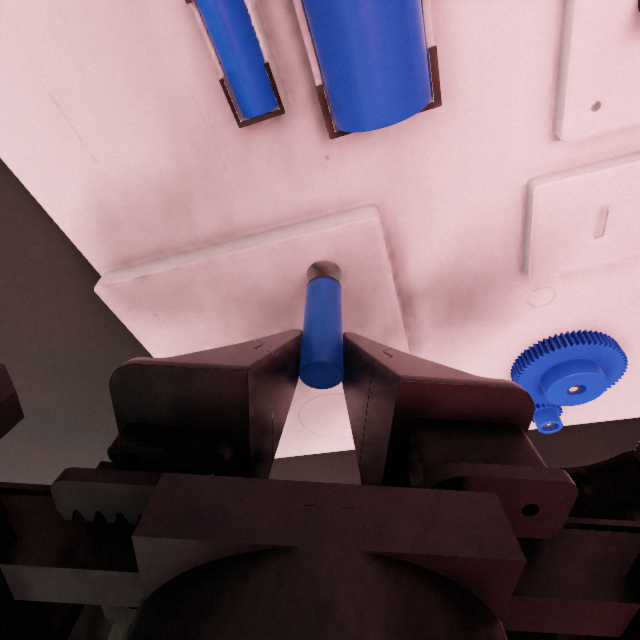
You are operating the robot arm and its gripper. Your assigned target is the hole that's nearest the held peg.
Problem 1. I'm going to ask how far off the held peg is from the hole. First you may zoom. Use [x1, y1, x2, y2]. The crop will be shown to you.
[220, 220, 420, 420]
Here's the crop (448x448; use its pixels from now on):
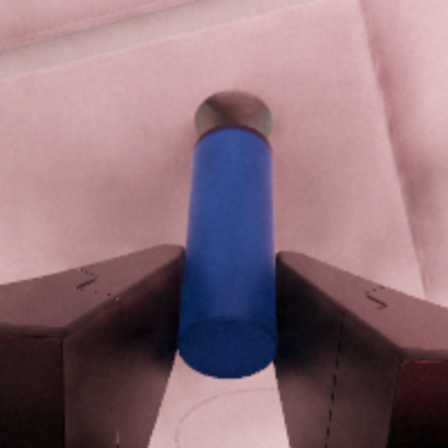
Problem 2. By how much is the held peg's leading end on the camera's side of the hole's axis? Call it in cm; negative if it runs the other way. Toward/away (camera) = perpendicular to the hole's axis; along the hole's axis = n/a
0.48
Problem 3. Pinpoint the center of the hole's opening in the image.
(233, 123)
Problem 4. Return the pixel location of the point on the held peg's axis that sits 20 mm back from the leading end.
(231, 223)
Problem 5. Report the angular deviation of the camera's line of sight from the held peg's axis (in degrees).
39.0
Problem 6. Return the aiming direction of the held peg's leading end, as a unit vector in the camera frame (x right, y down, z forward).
[0.02, -0.69, 0.73]
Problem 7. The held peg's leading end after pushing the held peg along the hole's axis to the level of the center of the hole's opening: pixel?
(235, 105)
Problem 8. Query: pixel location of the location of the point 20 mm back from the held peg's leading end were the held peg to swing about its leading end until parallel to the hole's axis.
(229, 224)
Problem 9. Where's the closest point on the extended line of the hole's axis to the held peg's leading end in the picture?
(230, 172)
